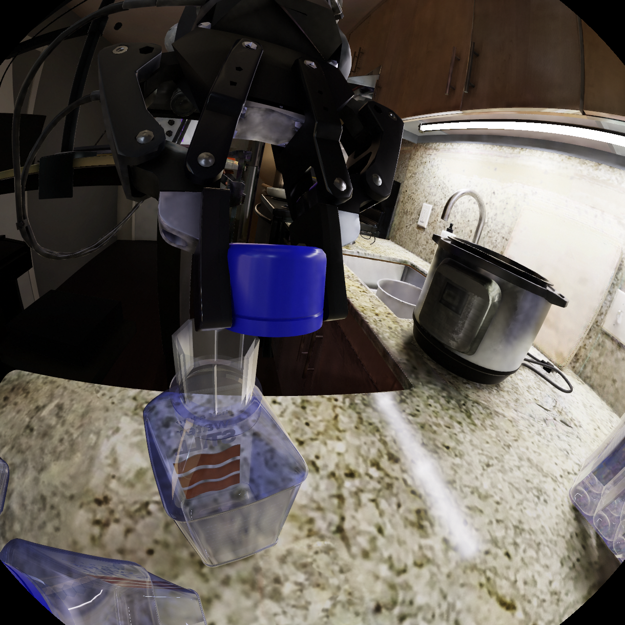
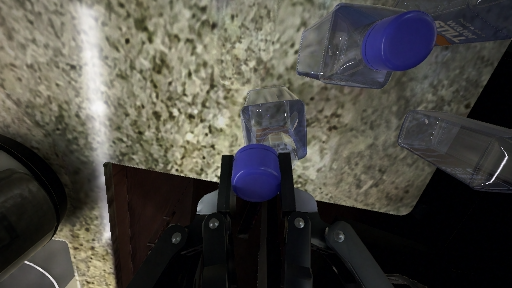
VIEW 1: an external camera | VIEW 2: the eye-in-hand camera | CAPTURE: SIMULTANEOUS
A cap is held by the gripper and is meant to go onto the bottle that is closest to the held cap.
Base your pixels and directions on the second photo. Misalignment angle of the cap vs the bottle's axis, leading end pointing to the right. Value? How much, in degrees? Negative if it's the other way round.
1

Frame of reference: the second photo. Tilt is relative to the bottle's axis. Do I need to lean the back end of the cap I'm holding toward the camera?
Yes.

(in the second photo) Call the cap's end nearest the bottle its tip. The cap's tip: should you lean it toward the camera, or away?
away
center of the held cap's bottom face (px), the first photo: [269, 319]
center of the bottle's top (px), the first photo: [215, 337]
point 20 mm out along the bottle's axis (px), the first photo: [218, 272]
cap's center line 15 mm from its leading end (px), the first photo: [272, 270]
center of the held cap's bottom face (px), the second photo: [256, 162]
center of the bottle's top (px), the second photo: [280, 158]
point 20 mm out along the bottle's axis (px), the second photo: [283, 172]
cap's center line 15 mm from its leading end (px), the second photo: [256, 178]
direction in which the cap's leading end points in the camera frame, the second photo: [0.00, -0.60, 0.80]
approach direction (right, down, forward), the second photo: [0.01, -0.37, 0.93]
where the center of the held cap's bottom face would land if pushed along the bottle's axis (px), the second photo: [256, 159]
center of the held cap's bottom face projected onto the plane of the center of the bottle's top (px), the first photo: [268, 332]

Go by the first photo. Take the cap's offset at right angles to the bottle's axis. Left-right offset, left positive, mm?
-15.8 mm

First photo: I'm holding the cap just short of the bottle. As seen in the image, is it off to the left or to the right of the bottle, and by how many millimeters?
To the right, 15.8 mm
